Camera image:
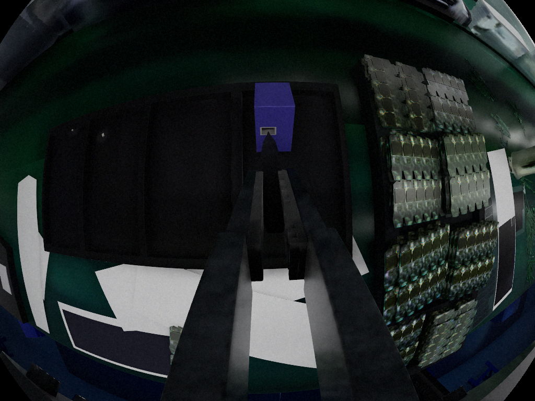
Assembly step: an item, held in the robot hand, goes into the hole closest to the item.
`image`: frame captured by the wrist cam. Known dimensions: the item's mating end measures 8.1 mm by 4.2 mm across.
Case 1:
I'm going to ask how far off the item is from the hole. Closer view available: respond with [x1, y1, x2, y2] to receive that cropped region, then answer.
[230, 80, 330, 180]
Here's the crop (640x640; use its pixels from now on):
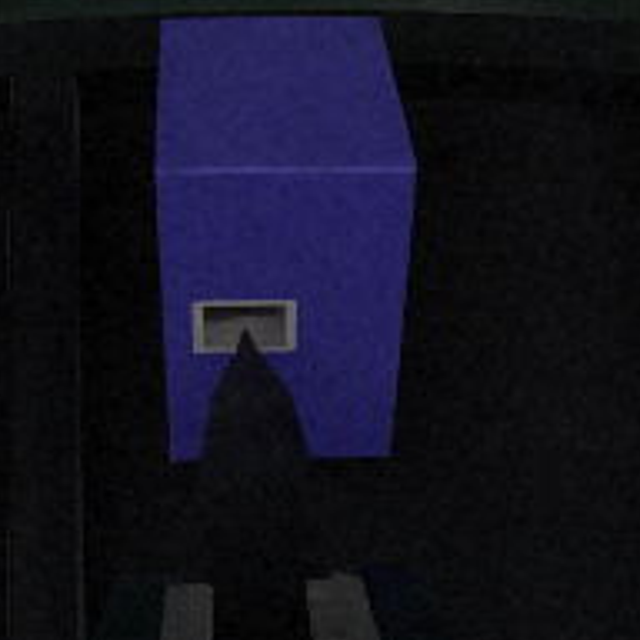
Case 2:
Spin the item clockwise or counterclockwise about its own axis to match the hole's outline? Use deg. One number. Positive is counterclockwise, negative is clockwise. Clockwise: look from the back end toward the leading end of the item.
-1
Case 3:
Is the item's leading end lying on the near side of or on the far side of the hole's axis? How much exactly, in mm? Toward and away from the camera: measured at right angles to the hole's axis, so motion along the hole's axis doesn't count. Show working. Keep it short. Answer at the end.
Leading end at (245, 336), hole at (244, 326)
Gap along the axis ≈ 5.7 mm
Pushed straight in, it lands at (244, 309)
Its miss has a component of 16.8 px to the near side
Scale that way ≈ 6.08 px/mm
Offset = 16.8 / 6.08 = 2.8 mm
So: Near side, 2.8 mm
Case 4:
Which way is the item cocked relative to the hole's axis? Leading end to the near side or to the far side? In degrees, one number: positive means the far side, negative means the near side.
+24
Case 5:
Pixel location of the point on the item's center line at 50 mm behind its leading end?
(249, 463)
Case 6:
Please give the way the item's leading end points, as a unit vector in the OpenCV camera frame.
[0.00, -0.53, 0.85]
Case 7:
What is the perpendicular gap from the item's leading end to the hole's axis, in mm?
2.8 mm
